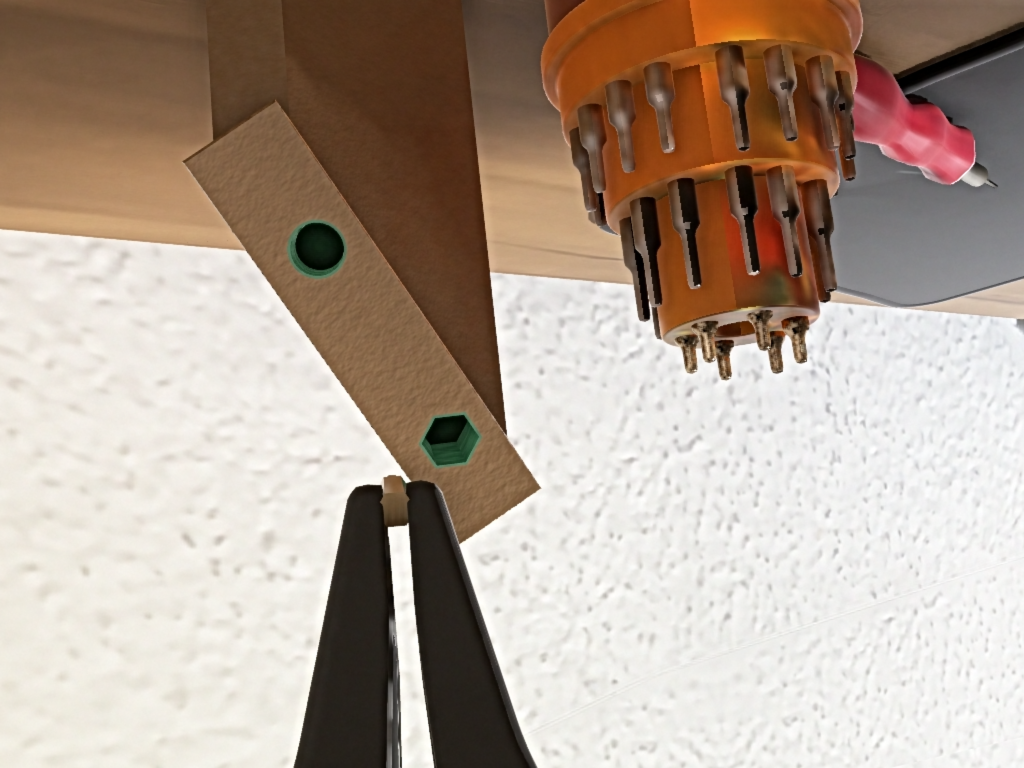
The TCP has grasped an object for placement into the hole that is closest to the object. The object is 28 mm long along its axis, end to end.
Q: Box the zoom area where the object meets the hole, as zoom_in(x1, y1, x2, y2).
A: zoom_in(250, 340, 570, 660)
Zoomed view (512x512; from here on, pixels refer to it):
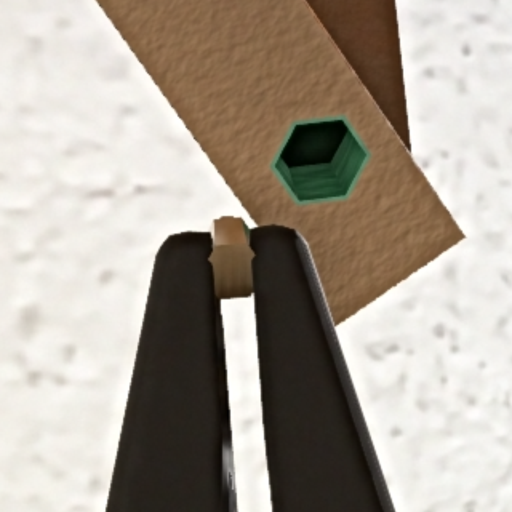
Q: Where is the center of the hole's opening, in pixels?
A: [320, 160]
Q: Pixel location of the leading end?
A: [227, 225]
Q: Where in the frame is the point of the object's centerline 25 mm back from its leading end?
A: [232, 265]
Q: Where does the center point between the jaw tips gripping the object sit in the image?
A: [233, 256]
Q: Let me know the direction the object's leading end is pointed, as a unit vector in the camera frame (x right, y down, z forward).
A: [-0.12, -0.02, 0.99]
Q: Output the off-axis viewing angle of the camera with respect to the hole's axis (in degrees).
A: 13 deg
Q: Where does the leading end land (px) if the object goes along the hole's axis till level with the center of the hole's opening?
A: [222, 193]
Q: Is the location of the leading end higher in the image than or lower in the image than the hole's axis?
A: Lower
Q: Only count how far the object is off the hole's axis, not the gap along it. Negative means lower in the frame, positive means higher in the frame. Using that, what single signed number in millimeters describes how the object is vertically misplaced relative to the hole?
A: -2.7 mm
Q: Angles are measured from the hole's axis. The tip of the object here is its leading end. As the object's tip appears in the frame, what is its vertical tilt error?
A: Tip tilted down
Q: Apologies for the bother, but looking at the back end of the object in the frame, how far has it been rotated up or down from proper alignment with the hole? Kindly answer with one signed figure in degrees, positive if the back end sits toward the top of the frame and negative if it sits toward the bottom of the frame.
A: +7°
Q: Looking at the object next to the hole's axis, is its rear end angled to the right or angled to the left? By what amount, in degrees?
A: Left, 1 deg
